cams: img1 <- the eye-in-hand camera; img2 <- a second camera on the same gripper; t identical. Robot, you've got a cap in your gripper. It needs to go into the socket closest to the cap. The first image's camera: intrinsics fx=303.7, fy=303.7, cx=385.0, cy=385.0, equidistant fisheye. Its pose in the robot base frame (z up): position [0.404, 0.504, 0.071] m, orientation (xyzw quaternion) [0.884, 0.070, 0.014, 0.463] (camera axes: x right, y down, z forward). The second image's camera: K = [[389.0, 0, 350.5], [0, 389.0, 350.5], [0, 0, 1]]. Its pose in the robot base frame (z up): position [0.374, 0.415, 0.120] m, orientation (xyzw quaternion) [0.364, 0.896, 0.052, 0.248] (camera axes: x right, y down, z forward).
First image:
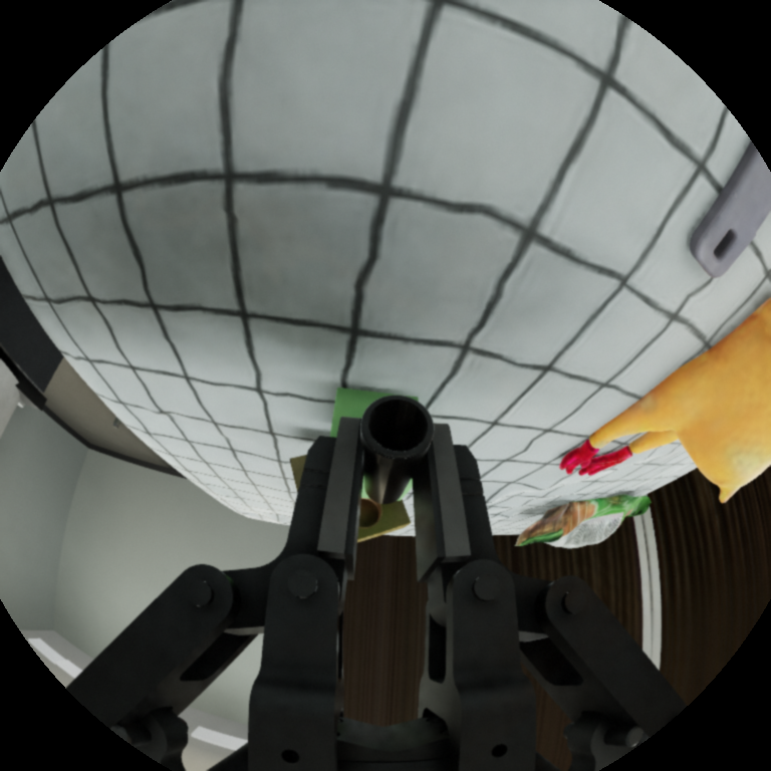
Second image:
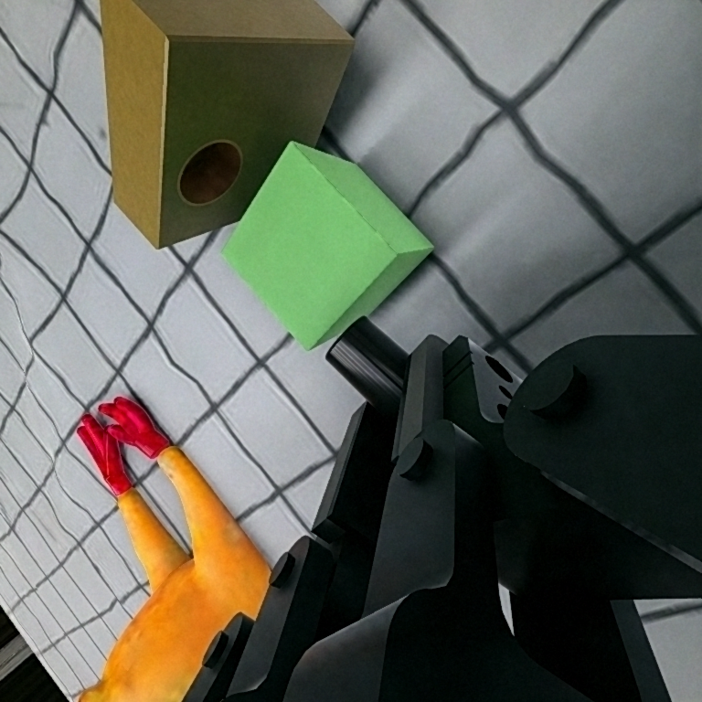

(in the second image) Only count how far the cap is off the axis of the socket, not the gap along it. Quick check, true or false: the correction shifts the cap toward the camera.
True
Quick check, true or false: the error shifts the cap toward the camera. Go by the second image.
False
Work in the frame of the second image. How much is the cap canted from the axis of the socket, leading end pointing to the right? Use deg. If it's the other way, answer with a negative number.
-4
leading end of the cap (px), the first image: [384, 485]
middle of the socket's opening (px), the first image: [364, 510]
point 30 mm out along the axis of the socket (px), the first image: [369, 496]
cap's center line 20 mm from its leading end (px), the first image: [389, 464]
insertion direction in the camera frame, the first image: [-0.14, 0.56, 0.82]
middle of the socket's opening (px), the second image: [211, 174]
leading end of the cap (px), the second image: [344, 336]
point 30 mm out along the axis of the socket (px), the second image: [295, 264]
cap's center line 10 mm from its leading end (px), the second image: [376, 365]
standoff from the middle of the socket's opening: 49.9 mm
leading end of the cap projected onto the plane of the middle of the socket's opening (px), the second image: [204, 186]
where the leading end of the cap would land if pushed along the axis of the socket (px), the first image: [370, 511]
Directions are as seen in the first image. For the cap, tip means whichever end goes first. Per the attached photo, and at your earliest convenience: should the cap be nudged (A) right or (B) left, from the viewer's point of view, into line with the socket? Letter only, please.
B
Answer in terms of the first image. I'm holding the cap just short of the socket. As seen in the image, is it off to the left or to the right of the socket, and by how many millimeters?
To the right, 3.3 mm
